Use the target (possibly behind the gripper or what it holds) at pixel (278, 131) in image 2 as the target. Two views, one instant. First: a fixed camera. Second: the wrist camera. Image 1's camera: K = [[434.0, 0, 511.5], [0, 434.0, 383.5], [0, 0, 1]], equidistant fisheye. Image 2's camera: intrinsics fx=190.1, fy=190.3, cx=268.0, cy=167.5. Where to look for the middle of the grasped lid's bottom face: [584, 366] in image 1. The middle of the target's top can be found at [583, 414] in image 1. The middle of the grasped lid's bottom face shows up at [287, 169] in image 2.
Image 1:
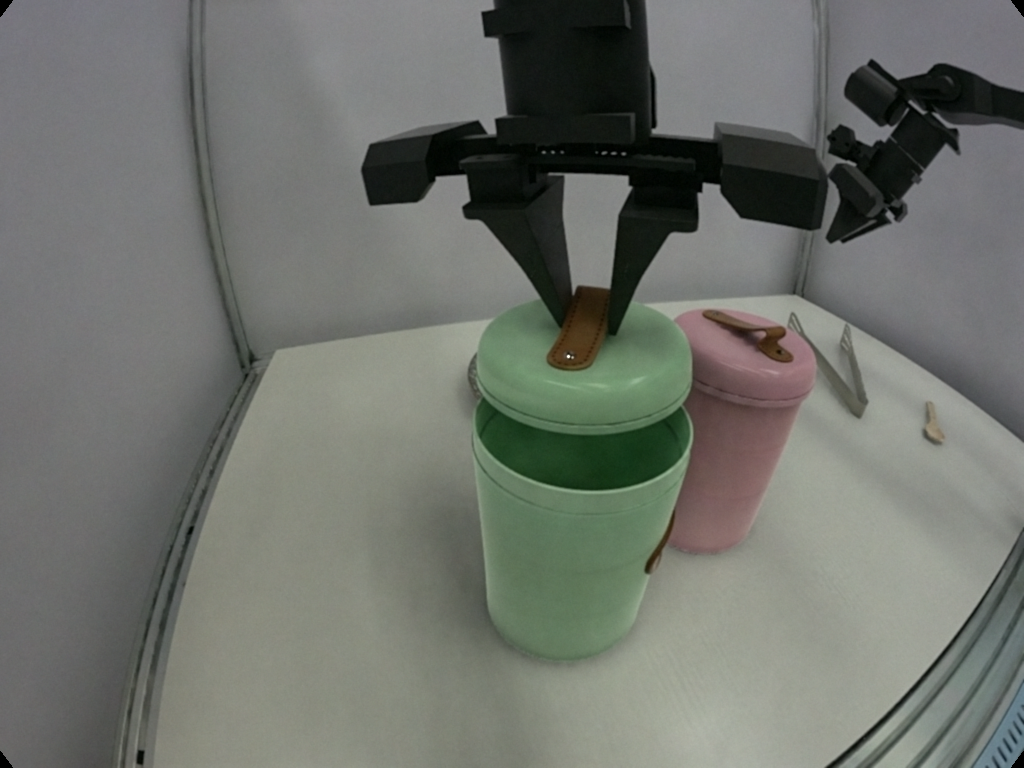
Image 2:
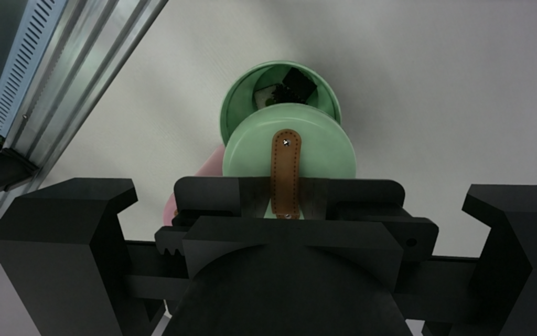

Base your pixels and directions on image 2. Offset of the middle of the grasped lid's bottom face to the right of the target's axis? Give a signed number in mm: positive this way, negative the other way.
11.4
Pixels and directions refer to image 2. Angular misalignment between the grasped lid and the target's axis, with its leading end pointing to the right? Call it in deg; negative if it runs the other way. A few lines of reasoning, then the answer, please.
Leading end at [287, 169]
30 mm back along its center line: [287, 186]
If it were straight, that would be at [286, 188]
The difference has a component of 0.8 px to the right
At about 1.34 px/mm, that's 0.8 / 1.34 = 0.6 mm
Its back end leans asin(0.6 / 30) = 1° that way, so its leading end points to the left
=> -1
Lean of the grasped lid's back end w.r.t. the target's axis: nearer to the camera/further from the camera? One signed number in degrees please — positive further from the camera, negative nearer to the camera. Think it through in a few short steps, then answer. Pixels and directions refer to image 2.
Leading end at [287, 169]
30 mm back along its center line: [287, 186]
If it were straight, that would be at [286, 188]
The difference has a component of 1.6 px nearer to the camera
At about 1.11 px/mm, that's 1.6 / 1.11 = 1.4 mm
Its back end leans asin(1.4 / 30) = 3° that way, so its leading end points further from the camera
=> -3
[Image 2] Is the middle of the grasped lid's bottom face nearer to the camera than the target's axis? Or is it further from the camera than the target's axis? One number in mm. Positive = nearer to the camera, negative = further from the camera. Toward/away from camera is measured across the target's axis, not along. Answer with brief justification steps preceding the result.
Image 2: leading end at [287, 169], target at [278, 131]
Image 1: leading end at [584, 366], target at [583, 414]
Let g be the gap along the axis, d the offset away from image 2's camera, and s the offset to the right in image 2
s ≈ 11.4 mm
In image 2 it looks 30.5 mm out along the axis: 0.31 g + 0.95 d - 0.11 s = 30.5
In image 1 it looks 24.5 mm out along the axis: 0.83 g + 0.54 d + 0.16 s = 24.5
Solving: g = 7.1 mm, d = 31.1 mm
=> -31.1
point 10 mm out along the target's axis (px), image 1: [585, 395]
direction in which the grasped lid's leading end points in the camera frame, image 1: [0.06, 0.84, 0.54]
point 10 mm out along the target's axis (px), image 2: [277, 135]
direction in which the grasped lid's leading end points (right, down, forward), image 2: [0.09, -0.43, 0.90]
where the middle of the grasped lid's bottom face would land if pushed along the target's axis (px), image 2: [287, 165]
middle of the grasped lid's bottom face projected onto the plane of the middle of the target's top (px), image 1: [583, 378]
